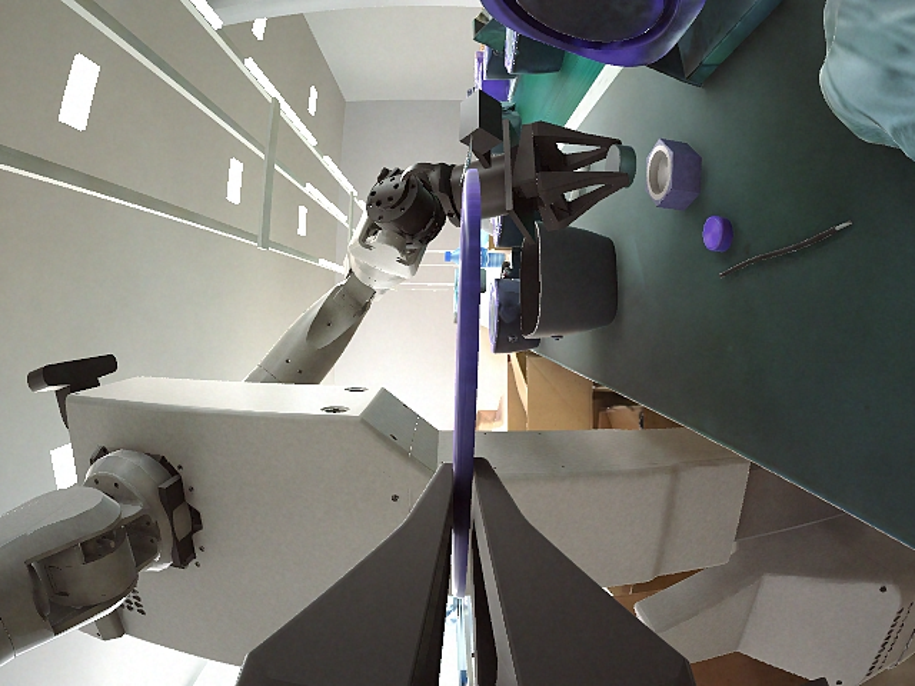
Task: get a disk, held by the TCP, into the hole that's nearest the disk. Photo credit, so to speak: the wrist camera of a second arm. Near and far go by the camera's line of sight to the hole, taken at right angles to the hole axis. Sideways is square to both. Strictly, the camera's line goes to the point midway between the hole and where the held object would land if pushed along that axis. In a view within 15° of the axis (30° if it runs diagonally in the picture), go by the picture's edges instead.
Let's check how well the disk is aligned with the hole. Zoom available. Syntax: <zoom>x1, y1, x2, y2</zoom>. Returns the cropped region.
<zoom>560, 80, 710, 230</zoom>
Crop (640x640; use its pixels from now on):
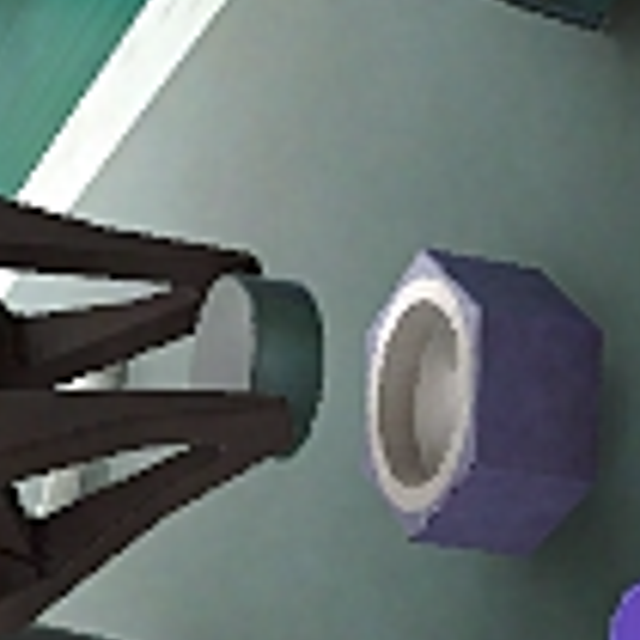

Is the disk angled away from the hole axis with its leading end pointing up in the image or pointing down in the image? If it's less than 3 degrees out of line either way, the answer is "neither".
neither

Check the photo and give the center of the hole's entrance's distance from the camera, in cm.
41.5 cm

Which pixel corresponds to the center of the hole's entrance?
(417, 393)

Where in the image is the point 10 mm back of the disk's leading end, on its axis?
(244, 365)

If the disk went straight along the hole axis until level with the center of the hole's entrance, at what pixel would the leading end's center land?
(380, 383)

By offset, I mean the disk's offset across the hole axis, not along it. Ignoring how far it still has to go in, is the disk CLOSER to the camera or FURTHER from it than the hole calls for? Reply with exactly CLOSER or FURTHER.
FURTHER

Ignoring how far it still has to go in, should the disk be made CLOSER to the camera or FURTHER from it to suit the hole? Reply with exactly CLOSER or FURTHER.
CLOSER

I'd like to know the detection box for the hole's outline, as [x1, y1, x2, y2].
[377, 299, 460, 488]

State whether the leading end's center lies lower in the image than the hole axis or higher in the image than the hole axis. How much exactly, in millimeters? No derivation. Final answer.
1.0 mm higher
